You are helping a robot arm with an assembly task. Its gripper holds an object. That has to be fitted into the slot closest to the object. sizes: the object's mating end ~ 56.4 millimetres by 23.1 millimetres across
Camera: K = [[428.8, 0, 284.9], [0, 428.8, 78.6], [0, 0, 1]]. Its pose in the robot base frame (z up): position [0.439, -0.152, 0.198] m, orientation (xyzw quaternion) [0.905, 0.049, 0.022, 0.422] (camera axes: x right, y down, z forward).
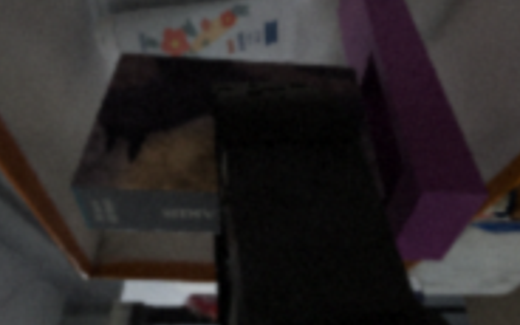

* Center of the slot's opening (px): (376, 124)
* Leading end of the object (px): (361, 143)
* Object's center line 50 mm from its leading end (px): (216, 137)
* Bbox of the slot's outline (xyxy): [357, 48, 404, 215]
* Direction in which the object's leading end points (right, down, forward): [0.99, 0.06, 0.10]
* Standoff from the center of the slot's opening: 6 mm
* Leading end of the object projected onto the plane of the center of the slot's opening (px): (378, 145)
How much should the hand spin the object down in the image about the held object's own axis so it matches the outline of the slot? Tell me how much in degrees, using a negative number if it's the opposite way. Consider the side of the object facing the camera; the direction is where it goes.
-2
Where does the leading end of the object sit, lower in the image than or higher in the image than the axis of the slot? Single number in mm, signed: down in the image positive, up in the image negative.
7
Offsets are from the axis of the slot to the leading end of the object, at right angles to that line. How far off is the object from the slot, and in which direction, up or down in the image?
7 mm down
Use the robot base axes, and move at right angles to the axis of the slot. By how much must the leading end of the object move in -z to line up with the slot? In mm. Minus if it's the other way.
8
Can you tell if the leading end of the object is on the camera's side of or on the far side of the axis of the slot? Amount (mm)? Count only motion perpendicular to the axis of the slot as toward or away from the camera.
Unclear from this view: probably between 8 mm to the camera's side and 7 mm to the far side. I'd look again from closer, or from another side.
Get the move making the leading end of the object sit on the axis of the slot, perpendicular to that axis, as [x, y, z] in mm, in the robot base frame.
[0.0, 0.8, -8.0]
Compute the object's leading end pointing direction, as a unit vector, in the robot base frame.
[1.00, -0.01, -0.02]
